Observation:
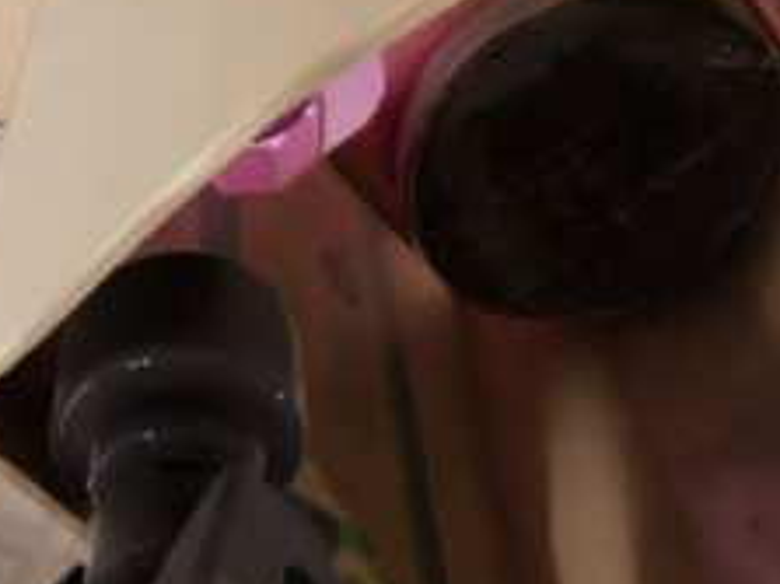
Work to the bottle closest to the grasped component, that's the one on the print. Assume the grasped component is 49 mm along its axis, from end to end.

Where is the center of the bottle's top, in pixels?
(249, 133)
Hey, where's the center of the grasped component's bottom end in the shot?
(181, 352)
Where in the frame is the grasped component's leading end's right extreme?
(299, 354)
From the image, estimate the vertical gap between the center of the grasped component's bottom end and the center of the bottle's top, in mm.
65.5 mm
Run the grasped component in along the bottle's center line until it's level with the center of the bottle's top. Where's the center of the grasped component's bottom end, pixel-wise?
(195, 141)
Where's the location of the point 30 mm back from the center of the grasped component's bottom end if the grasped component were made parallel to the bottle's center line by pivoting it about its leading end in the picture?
(171, 492)
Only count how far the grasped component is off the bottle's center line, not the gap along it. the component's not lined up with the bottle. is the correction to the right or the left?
to the right
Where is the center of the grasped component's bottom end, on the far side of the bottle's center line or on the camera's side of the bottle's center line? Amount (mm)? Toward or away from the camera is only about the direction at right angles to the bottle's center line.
far side, 1.6 mm
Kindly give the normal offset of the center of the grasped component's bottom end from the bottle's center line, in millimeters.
10.3 mm
